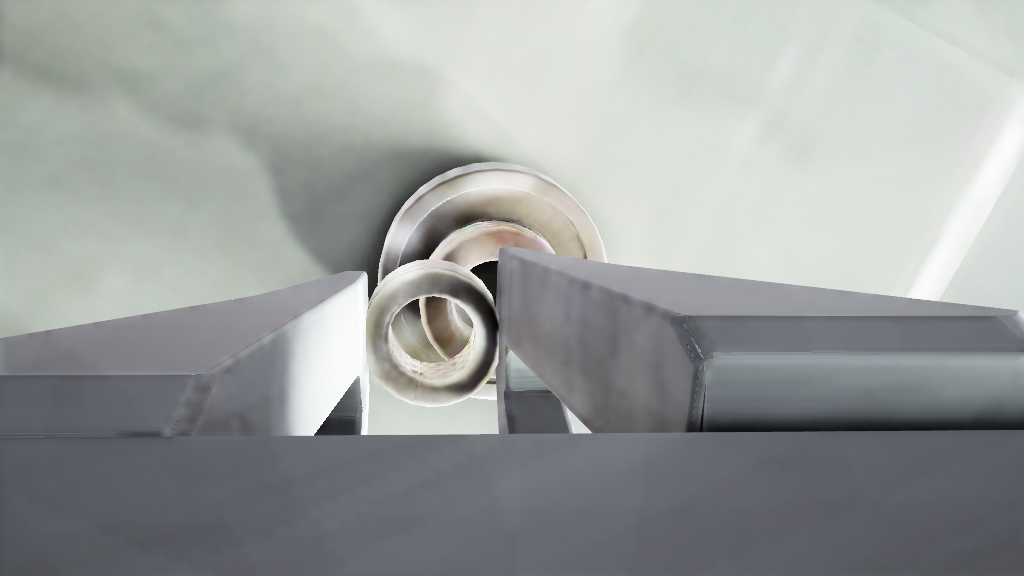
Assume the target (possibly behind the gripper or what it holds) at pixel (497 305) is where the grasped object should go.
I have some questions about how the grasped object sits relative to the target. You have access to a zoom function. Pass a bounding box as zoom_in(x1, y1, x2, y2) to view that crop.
zoom_in(180, 36, 720, 576)
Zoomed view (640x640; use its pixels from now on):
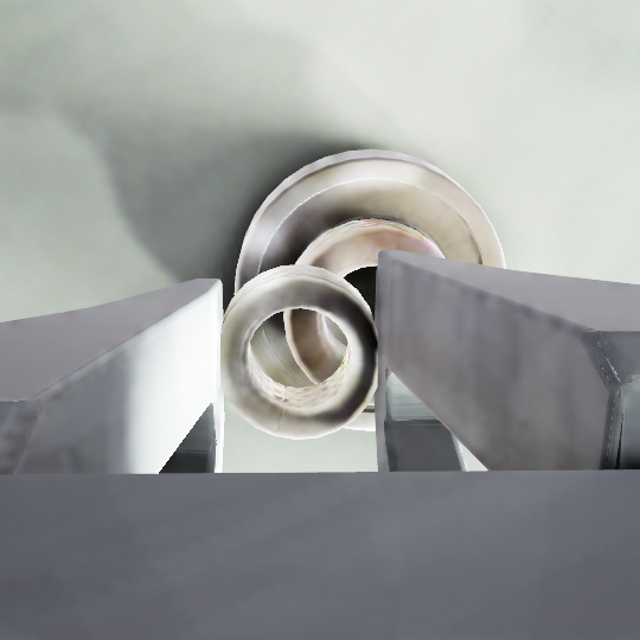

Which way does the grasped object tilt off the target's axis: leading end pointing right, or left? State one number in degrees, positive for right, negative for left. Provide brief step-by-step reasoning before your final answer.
Leading end at (298, 340)
10 mm back along its center line: (299, 363)
If it were straight, that would be at (298, 364)
The difference has a component of 1.1 px right
At about 10.66 px/mm, that's 1.1 / 10.66 = 0.1 mm
Its tail end leans asin(0.1 / 10) = 1° that way, so its leading end points left
Final answer: -1

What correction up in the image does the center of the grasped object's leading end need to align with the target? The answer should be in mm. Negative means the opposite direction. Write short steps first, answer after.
Leading end at (298, 340), target at (376, 318)
Gap along the axis ≈ 1.9 mm
Pushed straight on, it lands at (298, 336)
Its miss has a component of 16.3 px down in the image
Scale that way ≈ 9.45 px/mm
Offset = 16.3 / 9.45 = 1.7 mm
Final answer: 1.7

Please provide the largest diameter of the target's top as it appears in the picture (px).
184 px

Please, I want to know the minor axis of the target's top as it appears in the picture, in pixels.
177 px

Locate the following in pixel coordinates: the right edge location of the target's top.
(467, 317)

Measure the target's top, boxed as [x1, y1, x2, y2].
[284, 228, 467, 407]

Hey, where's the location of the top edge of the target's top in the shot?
(375, 227)

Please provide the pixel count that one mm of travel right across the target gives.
9.7

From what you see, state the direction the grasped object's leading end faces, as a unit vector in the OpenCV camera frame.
[-0.08, -0.19, 0.98]

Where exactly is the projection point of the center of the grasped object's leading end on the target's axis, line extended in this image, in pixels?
(377, 322)
